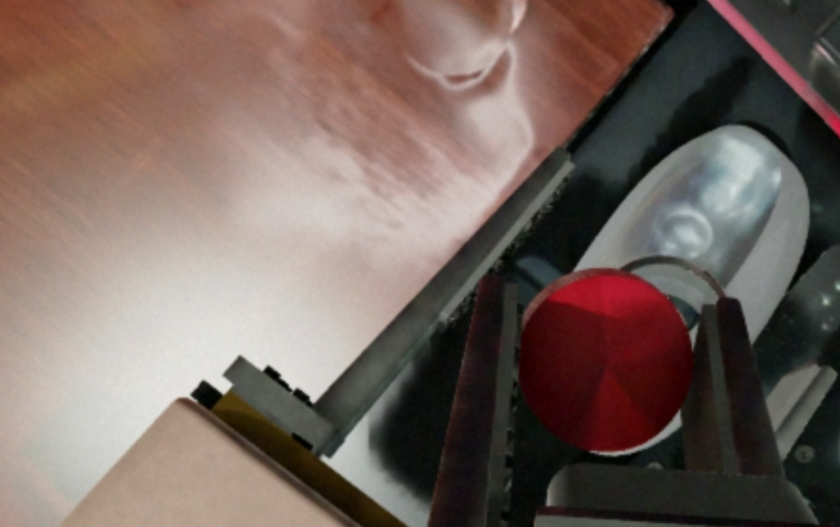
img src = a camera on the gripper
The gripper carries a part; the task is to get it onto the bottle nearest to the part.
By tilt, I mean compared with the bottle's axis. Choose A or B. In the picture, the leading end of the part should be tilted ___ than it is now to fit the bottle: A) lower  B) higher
B

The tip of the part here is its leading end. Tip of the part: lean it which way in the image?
Right

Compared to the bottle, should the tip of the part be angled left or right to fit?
Right.

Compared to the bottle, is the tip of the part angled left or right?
Left.

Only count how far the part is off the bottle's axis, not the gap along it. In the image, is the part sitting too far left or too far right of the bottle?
Left

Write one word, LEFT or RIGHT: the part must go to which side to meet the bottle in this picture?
RIGHT
